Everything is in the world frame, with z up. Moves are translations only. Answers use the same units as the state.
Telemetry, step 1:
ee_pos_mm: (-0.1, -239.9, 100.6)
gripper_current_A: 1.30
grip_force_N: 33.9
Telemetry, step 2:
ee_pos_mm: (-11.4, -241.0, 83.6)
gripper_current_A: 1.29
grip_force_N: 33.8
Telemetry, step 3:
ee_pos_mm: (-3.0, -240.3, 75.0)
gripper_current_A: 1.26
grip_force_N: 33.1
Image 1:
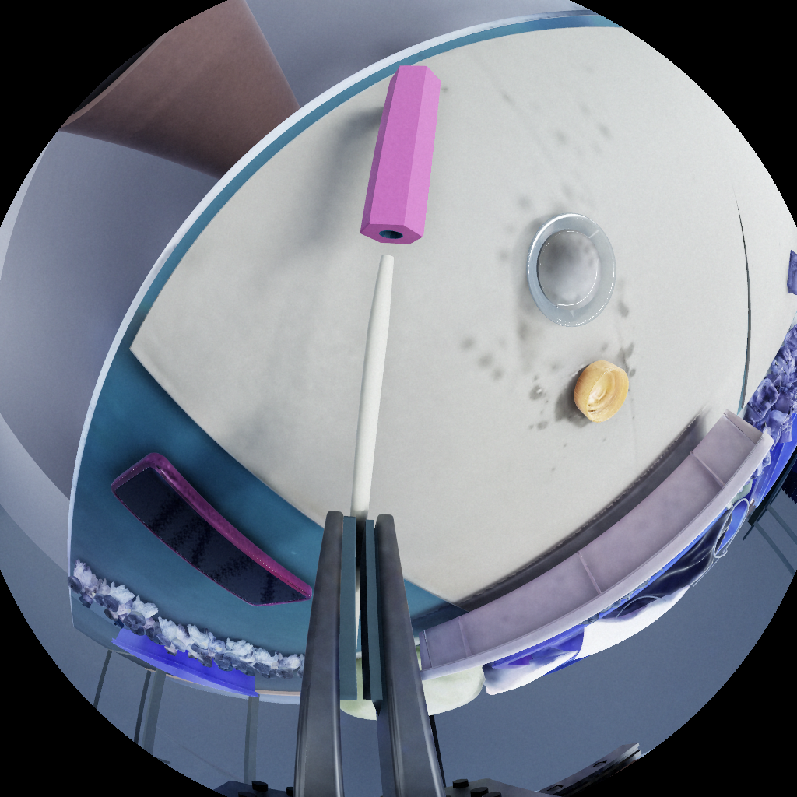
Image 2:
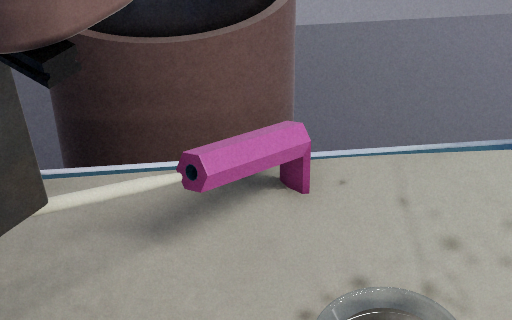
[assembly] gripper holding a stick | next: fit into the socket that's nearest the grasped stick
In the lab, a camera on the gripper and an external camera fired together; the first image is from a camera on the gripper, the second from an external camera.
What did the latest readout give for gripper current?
1.26 A
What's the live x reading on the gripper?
-3.0
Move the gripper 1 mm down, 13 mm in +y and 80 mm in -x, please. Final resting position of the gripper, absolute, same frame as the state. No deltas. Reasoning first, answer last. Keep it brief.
Now at (-3.0, -240.3, 75.0)
Move by (-80.0, 13.0, -1.0)
x: -3.0 - 80.0 = -83.0
y: -240.3 + 13.0 = -227.3
z: 75.0 - 1.0 = 74.0
Final answer: (-83.0, -227.3, 74.0)
